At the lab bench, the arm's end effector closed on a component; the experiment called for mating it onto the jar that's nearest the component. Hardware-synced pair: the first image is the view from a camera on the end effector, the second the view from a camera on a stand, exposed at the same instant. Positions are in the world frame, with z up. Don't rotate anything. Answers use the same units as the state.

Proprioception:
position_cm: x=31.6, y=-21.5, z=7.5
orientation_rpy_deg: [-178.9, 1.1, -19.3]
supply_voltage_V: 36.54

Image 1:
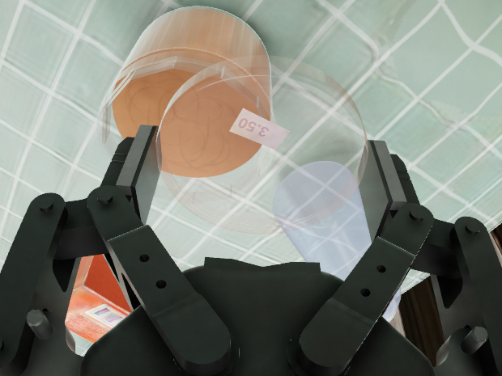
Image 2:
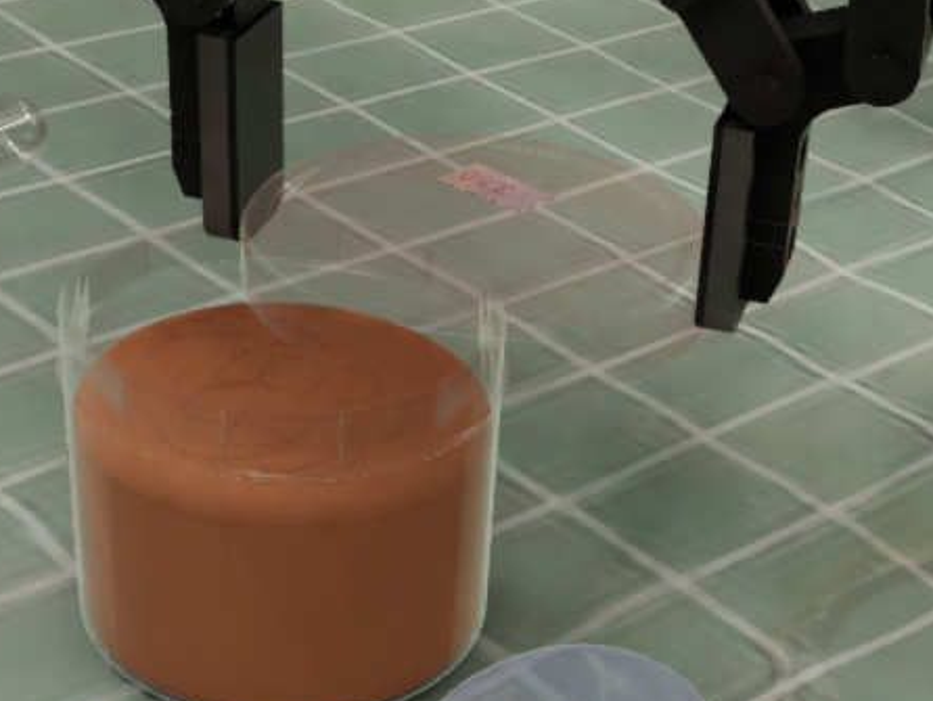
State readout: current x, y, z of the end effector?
x=31.6, y=-21.5, z=7.5
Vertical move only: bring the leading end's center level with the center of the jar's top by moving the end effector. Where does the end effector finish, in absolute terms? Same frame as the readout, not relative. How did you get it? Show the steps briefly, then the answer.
Now at x=31.6, y=-21.5, z=7.5
Move by x=0.0, y=0.0, z=-0.9
x: 31.6 + 0.0 = 31.6
y: -21.5 + 0.0 = -21.5
z: 7.5 - 0.9 = 6.6
So: x=31.6, y=-21.5, z=6.6
